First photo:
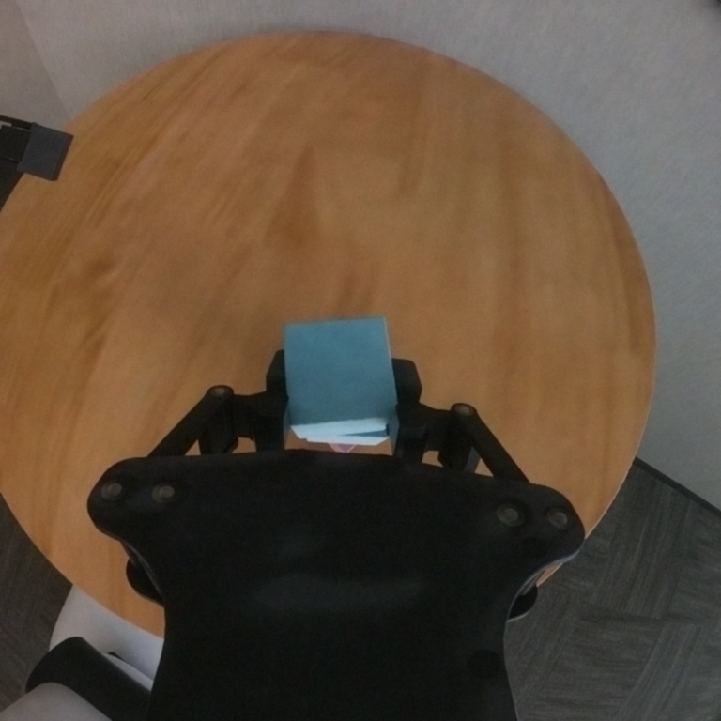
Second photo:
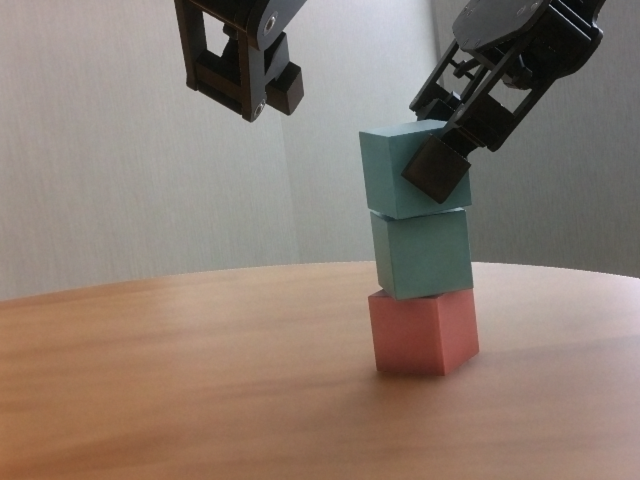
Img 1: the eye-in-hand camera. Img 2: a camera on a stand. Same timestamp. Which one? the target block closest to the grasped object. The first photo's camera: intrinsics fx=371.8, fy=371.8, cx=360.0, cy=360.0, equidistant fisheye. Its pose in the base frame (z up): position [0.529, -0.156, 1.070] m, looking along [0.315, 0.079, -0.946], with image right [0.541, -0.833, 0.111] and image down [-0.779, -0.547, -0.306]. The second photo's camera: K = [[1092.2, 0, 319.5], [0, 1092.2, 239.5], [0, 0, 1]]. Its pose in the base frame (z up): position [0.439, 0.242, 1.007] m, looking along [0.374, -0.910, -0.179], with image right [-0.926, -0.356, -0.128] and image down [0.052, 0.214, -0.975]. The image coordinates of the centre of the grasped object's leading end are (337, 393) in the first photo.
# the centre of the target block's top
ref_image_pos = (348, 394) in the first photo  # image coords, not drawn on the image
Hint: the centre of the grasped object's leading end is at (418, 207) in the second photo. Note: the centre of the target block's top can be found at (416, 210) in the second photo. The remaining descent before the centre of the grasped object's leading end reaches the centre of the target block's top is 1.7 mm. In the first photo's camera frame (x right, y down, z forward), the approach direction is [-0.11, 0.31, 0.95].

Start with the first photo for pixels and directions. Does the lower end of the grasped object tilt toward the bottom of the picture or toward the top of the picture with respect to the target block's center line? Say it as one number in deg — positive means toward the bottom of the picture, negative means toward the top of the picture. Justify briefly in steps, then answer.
Lower end at (337, 393)
30 mm back along its center line: (339, 368)
If it were straight, that would be at (342, 369)
The difference has a component of 0.8 px toward the top of the picture
At about 3.45 px/mm, that's 0.8 / 3.45 = 0.2 mm
Its rear end leans asin(0.2 / 30) = 0° that way
=> 0
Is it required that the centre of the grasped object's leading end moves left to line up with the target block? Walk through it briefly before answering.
Lower end at (337, 393), target block at (348, 394)
Gap along the axis ≈ 1.7 mm
Pushed straight on, it lands at (336, 394)
Its miss has a component of 11.9 px left
Scale that way ≈ 2.77 px/mm
Offset = 11.9 / 2.77 = 4.3 mm
=> no
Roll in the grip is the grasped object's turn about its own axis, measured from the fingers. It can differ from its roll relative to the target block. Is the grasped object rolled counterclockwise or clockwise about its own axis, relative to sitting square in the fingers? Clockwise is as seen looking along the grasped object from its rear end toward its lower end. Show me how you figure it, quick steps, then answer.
Across its lower end, its midline runs from (295, 397) to (378, 389)
Square in the fingers, that would run from (295, 389) to (379, 396)
So it's rolled about 10° counterclockwise
=> counterclockwise
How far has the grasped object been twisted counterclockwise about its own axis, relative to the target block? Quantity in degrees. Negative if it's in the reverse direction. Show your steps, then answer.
Across its lower end, its midline runs from (295, 397) to (378, 389)
Matched to the target block, that would run from (295, 390) to (379, 395)
So it's rolled about 9° counterclockwise
=> 9
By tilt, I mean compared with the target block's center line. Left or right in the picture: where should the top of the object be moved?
Right
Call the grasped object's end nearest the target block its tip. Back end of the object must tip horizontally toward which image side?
Right
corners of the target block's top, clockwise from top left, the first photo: (310, 352), (390, 357), (389, 438), (303, 433)
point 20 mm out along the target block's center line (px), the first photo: (354, 380)
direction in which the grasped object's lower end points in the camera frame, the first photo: [-0.08, 0.31, 0.95]
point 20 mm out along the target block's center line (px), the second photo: (410, 157)
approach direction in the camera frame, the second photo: [0.13, 0.98, 0.18]
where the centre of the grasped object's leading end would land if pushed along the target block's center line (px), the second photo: (419, 211)
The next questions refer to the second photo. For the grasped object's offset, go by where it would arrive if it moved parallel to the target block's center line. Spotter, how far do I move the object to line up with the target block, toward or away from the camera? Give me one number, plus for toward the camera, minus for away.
-4.2 mm
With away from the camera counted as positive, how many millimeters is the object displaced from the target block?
-4.2 mm
